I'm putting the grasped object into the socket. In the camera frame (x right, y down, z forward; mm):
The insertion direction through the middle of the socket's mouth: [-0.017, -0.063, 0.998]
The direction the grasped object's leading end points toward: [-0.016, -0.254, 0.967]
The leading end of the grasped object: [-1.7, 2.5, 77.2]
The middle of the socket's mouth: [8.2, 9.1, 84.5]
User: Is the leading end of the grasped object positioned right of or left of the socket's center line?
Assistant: left
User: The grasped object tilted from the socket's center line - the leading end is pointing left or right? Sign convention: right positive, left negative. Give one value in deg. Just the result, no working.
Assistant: 0.0
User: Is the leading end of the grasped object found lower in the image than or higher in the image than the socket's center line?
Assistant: higher
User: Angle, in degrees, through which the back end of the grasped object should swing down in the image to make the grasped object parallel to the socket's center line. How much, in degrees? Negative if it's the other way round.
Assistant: -11.1
